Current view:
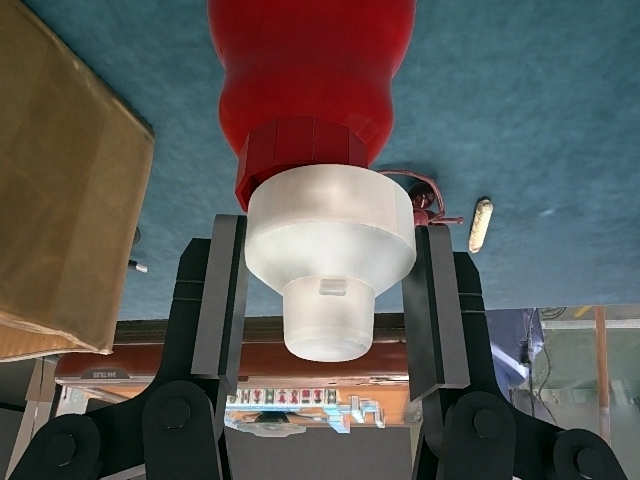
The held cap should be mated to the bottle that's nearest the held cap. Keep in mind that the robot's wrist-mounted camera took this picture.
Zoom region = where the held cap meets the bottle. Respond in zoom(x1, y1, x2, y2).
zoom(190, 110, 490, 410)
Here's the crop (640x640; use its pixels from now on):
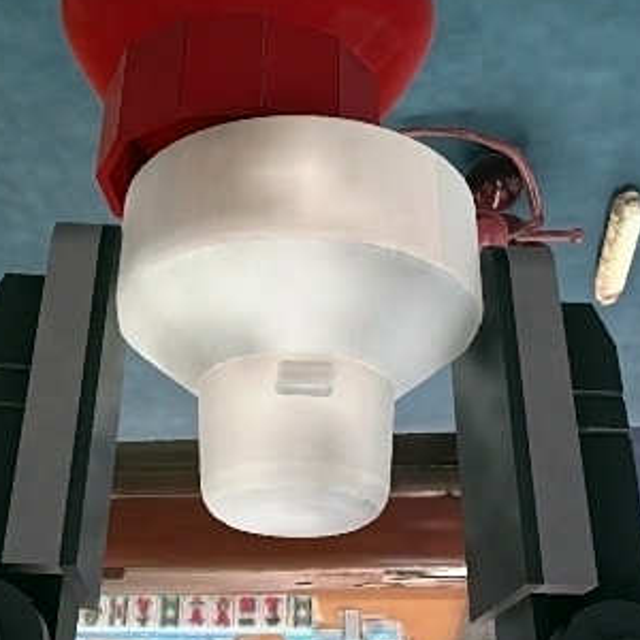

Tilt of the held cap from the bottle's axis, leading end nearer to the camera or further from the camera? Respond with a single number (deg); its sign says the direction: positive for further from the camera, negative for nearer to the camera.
1.1

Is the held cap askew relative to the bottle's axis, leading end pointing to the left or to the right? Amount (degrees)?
0.0 deg

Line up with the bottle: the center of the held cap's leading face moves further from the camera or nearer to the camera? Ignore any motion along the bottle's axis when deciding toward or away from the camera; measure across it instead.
Further

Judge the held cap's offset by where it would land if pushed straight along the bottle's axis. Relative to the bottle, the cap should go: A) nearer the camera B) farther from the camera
B

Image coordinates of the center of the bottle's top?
[240, 191]

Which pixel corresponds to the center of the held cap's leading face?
[299, 219]

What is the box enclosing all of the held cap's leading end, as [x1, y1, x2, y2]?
[126, 112, 473, 298]

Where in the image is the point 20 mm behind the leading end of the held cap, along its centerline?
[296, 373]

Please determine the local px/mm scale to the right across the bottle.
8.0

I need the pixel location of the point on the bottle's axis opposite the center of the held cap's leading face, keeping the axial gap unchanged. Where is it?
[238, 228]

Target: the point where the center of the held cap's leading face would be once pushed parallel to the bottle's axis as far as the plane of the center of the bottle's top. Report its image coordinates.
[299, 182]

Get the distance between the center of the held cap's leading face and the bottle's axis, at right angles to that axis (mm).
8
